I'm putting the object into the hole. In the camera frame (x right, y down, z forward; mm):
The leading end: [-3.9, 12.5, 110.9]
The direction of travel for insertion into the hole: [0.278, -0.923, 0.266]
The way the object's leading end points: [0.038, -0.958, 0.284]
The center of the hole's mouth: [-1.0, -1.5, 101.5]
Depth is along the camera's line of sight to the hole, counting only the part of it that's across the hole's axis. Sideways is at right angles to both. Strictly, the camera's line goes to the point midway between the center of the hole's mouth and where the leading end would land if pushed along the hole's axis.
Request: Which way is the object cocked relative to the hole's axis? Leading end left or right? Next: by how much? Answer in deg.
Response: 14° left
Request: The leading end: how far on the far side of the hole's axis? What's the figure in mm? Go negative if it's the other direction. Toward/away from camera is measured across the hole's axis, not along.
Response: 12.7
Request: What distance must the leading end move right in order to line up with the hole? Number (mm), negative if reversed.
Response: -1.3
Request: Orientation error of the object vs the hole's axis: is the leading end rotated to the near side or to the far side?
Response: Far side
